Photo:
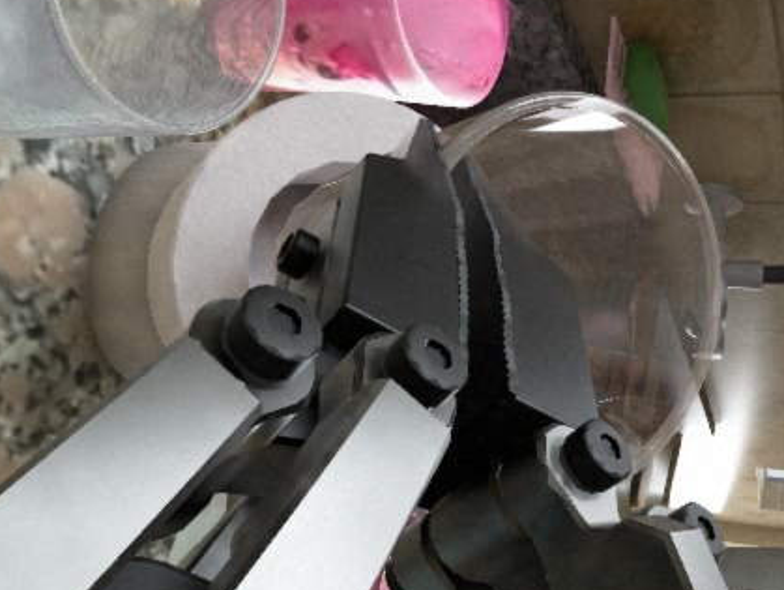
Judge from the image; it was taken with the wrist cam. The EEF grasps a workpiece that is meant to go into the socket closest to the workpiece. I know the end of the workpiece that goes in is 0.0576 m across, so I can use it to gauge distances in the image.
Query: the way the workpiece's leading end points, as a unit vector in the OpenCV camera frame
[-0.38, 0.00, 0.93]

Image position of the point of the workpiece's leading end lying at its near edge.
(269, 282)

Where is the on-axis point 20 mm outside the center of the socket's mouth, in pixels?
(384, 265)

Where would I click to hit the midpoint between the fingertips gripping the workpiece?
(429, 134)

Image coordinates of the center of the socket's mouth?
(354, 269)

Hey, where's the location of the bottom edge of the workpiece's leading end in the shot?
(369, 364)

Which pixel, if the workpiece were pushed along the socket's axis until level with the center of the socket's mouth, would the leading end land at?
(355, 272)

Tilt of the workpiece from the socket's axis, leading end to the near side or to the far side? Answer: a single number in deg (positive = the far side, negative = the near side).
1

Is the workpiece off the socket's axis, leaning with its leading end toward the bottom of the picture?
No

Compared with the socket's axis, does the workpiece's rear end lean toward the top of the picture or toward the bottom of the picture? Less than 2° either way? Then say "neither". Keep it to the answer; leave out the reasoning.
Down

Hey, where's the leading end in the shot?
(361, 271)
